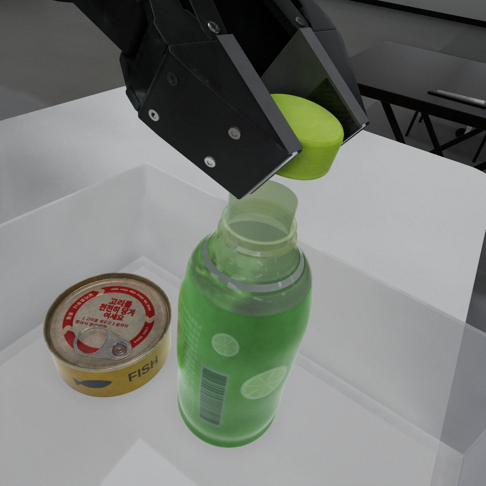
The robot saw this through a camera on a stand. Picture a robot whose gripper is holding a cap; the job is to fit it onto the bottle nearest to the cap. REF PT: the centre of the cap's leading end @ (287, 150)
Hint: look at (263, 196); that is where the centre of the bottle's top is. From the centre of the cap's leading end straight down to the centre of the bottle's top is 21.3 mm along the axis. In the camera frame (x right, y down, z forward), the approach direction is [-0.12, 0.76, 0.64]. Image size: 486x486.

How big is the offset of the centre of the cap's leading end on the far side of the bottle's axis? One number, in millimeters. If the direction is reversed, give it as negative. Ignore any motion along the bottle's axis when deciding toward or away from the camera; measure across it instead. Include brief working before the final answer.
Leading end at (287, 150), bottle at (263, 196)
Gap along the axis ≈ 21.3 mm
Pushed straight on, it lands at (275, 204)
Its miss has a component of 5.2 px closer to the camera
Scale that way ≈ 1.5 px/mm
Offset = 5.2 / 1.5 = 3.5 mm
Final answer: -3.5
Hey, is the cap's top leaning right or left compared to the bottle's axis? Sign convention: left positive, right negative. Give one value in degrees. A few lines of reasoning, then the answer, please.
Leading end at (287, 150)
10 mm back along its center line: (297, 123)
If it were straight, that would be at (293, 120)
The difference has a component of 4.6 px right
At about 3.27 px/mm, that's 4.6 / 3.27 = 1.4 mm
Its top leans asin(1.4 / 10) = 8° that way, so its leading end points left
Final answer: -8
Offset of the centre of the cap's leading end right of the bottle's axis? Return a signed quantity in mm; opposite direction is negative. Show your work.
Leading end at (287, 150), bottle at (263, 196)
Gap along the axis ≈ 21.3 mm
Pushed straight on, it lands at (275, 204)
Its miss has a component of 13.6 px right
Scale that way ≈ 2.75 px/mm
Offset = 13.6 / 2.75 = 4.9 mm
Final answer: +4.9
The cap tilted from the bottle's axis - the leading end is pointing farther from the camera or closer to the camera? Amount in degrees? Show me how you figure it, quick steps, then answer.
If it were straight, the cap would be seen about 65° from end-on
It's seen about 60° from end-on
Its top leans 65 - 60 = 5° closer to the camera, so its leading end points farther from the camera
Final answer: 5 deg farther
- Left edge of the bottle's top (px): (229, 190)
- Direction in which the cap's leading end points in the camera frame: [-0.24, 0.66, 0.71]
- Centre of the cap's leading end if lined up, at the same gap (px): (273, 143)
